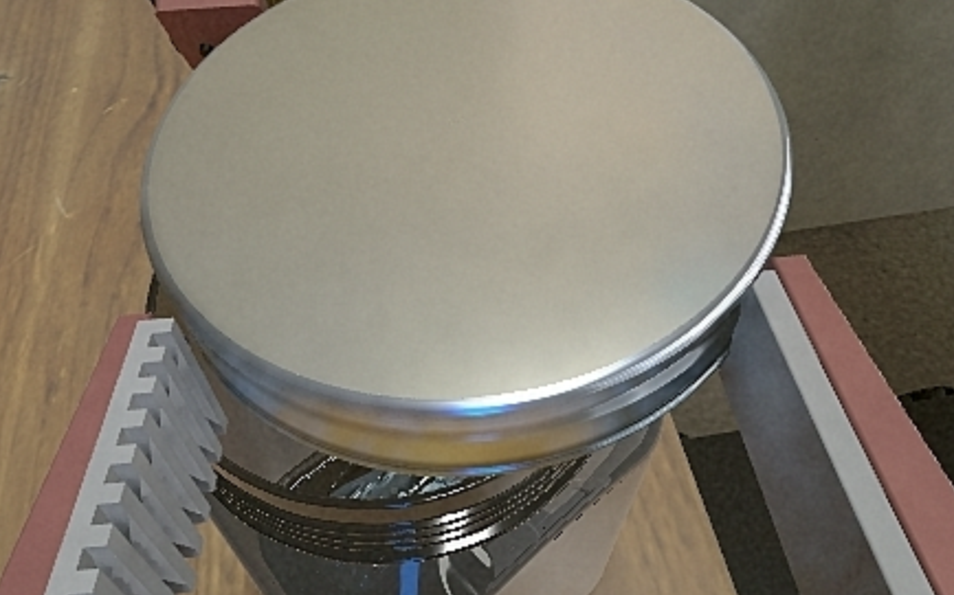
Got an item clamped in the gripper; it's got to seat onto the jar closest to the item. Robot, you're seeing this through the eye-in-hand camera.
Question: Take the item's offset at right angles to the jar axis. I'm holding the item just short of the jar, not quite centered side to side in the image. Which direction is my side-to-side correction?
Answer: Leftward.

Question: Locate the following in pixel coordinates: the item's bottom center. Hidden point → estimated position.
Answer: (469, 204)

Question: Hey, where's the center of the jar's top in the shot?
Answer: (384, 275)

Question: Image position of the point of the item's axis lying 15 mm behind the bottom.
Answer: (461, 127)

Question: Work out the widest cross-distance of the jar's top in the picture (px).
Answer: 487 px

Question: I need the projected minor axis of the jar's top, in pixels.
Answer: 390 px

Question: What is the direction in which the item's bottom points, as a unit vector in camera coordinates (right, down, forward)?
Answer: [0.08, 0.59, 0.80]

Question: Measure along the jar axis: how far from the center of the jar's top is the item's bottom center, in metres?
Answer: 0.0148 m

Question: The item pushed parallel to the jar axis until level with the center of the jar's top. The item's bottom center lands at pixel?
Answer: (471, 266)

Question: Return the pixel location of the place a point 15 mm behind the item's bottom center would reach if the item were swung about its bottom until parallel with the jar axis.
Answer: (467, 126)
